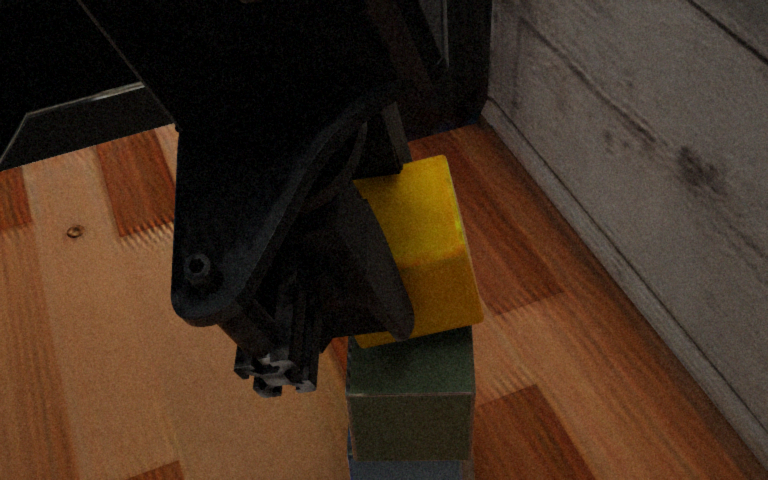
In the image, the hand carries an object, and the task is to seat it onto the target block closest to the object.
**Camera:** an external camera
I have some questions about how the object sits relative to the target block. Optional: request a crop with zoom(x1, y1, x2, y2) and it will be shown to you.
zoom(280, 150, 610, 480)
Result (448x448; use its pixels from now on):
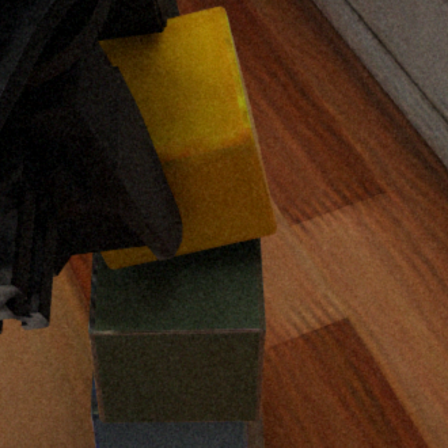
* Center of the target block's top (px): (176, 259)
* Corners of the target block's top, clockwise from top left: (94, 193), (258, 191), (267, 332), (86, 334)
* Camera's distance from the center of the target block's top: 20.6 cm
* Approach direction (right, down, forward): [0.04, 0.69, 0.73]
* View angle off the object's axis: 34 deg
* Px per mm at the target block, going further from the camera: 4.7
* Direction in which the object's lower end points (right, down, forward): [0.22, 0.57, 0.79]
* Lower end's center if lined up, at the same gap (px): (175, 238)
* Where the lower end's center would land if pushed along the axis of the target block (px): (183, 208)
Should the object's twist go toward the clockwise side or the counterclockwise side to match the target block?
clockwise
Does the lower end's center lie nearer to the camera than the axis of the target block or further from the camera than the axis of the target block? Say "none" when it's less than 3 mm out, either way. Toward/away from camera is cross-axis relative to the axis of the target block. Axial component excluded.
Further
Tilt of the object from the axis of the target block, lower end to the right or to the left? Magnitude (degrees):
11 deg right
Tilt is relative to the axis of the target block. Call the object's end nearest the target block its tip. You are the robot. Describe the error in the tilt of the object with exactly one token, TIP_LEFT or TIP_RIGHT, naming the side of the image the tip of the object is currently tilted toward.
TIP_RIGHT
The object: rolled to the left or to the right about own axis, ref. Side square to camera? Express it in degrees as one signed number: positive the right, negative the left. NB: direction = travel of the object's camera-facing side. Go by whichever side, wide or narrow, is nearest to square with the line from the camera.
-9
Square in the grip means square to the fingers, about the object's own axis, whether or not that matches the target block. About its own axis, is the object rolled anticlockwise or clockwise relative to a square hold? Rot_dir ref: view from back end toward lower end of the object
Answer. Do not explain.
Anticlockwise
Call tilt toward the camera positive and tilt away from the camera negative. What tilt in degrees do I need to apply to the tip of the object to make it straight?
+7°
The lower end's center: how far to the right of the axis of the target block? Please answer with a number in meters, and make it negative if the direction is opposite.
0.002
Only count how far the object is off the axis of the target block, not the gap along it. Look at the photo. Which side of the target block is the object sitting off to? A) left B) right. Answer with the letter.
B
